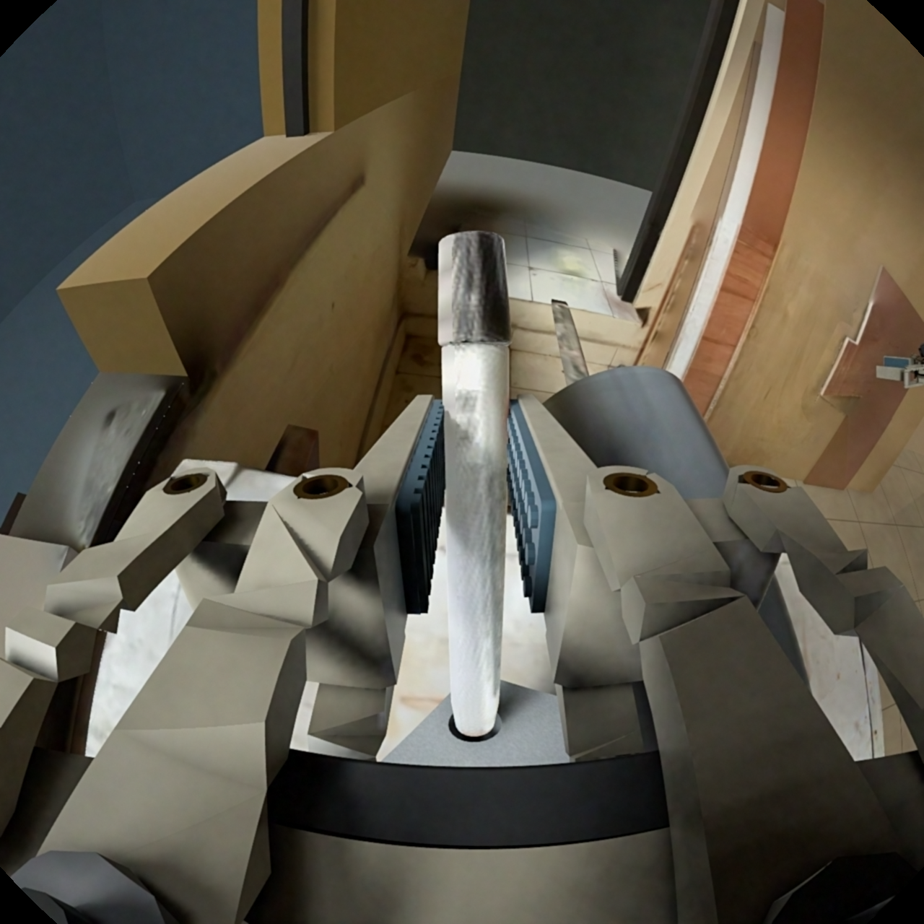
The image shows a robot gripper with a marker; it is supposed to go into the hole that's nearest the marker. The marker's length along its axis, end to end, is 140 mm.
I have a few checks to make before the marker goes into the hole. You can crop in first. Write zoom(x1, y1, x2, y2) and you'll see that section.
zoom(340, 600, 560, 820)
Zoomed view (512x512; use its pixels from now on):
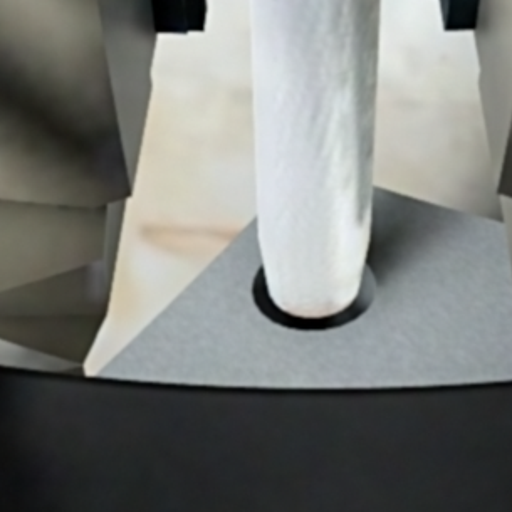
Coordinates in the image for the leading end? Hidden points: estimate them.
(312, 288)
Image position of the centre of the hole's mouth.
(312, 284)
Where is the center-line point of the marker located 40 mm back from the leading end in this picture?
(312, 66)
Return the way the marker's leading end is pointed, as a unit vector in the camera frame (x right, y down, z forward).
[0.01, 0.98, 0.21]
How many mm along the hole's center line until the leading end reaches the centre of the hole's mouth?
1.4 mm
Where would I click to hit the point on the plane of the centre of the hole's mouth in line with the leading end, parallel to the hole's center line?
(312, 294)
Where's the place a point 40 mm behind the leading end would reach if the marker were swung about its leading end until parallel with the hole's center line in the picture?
(307, 64)
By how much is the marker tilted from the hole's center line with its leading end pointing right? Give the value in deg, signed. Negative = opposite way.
-1
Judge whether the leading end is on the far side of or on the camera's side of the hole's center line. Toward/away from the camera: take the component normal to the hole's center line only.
Camera's side
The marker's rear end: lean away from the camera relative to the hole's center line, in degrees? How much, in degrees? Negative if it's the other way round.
-1
